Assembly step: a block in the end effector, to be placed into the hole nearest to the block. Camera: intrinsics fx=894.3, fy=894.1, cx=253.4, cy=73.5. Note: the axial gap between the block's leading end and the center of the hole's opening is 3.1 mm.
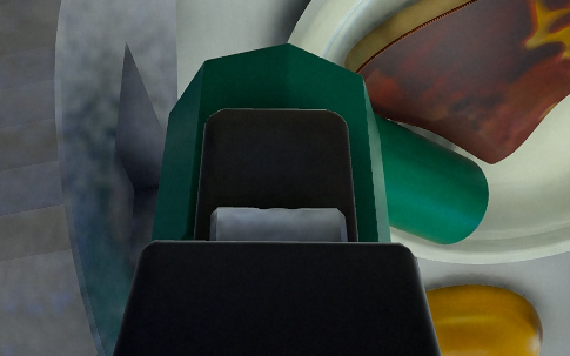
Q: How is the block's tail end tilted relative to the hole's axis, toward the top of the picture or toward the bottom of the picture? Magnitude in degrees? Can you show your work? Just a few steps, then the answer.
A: Leading end at [172, 220]
30 mm back along its center line: [335, 192]
If it were straight, that would be at [336, 191]
The difference has a component of 0.5 px toward the bottom of the picture
At about 5.78 px/mm, that's 0.5 / 5.78 = 0.1 mm
Its tail end leans asin(0.1 / 30) = 0° that way
Answer: 0°
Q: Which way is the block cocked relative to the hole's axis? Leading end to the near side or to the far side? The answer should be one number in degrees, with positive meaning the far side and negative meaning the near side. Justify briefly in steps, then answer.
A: If it were straight, the block would be seen about 77° from end-on
It's seen about 71° from end-on
Its tail end leans 77 - 71 = 6° to the near side, so its leading end points to the far side
Answer: +6
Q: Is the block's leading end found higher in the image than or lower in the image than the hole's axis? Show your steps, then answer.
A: Leading end at [172, 220], hole at [151, 197]
Gap along the axis ≈ 3.1 mm
Pushed straight in, it lands at [155, 223]
Its miss has a component of 26.0 px toward the bottom of the picture
Scale that way ≈ 5.57 px/mm
Offset = 26.0 / 5.57 = 4.7 mm
Answer: lower
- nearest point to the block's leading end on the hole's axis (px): [168, 194]
